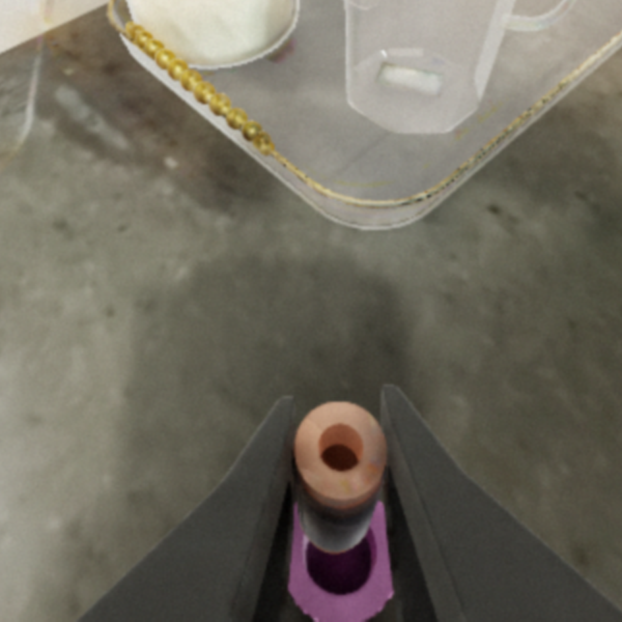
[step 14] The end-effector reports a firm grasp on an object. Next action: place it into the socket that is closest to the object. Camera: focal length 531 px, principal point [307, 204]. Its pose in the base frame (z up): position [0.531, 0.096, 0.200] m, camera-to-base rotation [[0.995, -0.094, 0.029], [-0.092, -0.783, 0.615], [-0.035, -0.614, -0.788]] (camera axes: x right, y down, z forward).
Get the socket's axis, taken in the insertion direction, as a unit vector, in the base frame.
[0.00, 0.00, -1.00]
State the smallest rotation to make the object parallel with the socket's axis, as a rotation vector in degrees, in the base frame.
[3, -1, 0]
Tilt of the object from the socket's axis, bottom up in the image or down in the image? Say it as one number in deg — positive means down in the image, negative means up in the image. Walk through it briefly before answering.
Bottom at [333, 516]
50 mm back along its center line: [339, 459]
If it were straight, that would be at [334, 474]
The difference has a component of 15.6 px up in the image
At about 5.87 px/mm, that's 15.6 / 5.87 = 2.7 mm
Its tail end leans asin(2.7 / 50) = 3° that way, so its bottom points down in the image
So: 3
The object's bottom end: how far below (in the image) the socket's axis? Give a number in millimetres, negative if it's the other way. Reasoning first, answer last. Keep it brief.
Bottom at [333, 516], socket at [339, 549]
Gap along the axis ≈ 11.2 mm
Pushed straight in, it lands at [333, 522]
Its miss has a component of 26.7 px up in the image
Scale that way ≈ 4.31 px/mm
Offset = 26.7 / 4.31 = 6.2 mm
So: -6.2
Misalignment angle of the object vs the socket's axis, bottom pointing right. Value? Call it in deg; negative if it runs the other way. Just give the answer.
-1
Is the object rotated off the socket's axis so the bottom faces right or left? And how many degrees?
left, 1°
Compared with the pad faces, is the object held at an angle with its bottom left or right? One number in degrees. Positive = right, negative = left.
-1
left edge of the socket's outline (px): [302, 549]
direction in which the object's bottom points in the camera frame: [0.02, 0.66, 0.75]
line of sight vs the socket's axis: 5°
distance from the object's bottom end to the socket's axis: 6.3 mm
